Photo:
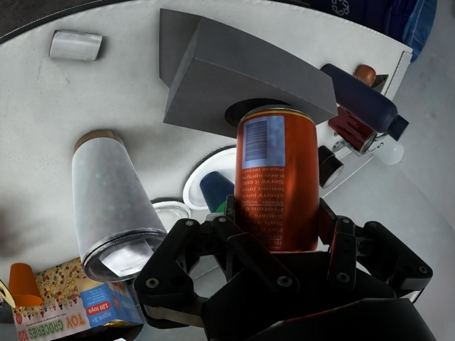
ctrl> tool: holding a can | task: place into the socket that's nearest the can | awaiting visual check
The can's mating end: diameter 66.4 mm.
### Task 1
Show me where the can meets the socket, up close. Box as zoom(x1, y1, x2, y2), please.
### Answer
zoom(150, 0, 430, 280)
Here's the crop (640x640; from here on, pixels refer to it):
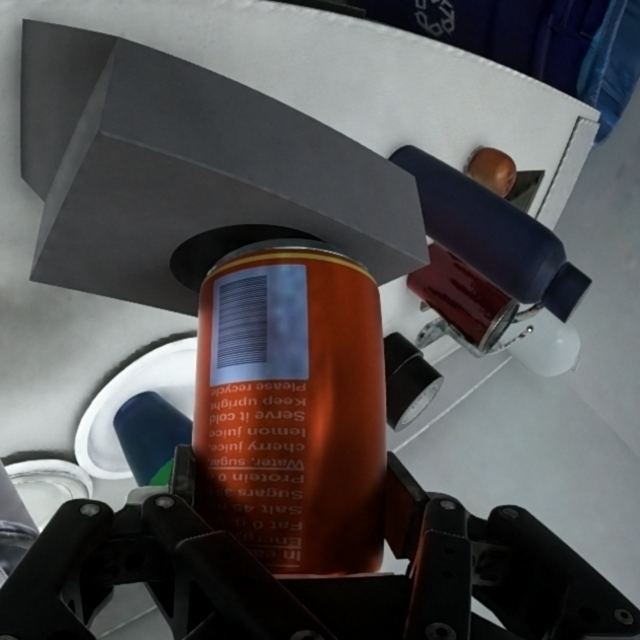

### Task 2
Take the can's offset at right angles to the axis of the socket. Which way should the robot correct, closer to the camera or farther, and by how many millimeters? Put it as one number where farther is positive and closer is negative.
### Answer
+8 mm

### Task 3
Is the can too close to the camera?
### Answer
Yes.

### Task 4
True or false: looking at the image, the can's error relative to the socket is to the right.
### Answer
True

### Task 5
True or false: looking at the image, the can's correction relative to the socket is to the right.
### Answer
False

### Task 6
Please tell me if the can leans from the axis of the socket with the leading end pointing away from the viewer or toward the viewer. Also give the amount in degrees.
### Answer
Toward, 1°

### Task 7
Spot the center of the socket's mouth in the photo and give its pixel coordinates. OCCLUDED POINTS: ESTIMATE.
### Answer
(255, 269)

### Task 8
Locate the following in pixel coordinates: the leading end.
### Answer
(288, 272)

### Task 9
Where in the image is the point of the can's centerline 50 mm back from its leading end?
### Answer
(288, 404)

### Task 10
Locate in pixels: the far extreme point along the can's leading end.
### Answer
(286, 300)

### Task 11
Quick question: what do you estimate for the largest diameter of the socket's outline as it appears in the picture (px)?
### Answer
172 px

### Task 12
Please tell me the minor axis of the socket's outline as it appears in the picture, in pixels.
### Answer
79 px

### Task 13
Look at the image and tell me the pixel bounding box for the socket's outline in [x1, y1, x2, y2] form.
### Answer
[169, 224, 341, 303]

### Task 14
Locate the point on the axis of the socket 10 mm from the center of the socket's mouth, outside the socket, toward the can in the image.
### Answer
(255, 292)

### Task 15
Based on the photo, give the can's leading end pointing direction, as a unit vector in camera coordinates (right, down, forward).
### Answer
[0.07, -0.98, 0.21]

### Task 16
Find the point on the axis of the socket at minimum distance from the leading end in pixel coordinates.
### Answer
(255, 280)

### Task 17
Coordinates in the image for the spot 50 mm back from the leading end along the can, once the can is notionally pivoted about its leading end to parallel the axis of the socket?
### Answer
(289, 404)

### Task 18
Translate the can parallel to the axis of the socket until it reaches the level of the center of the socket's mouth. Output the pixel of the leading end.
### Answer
(288, 260)
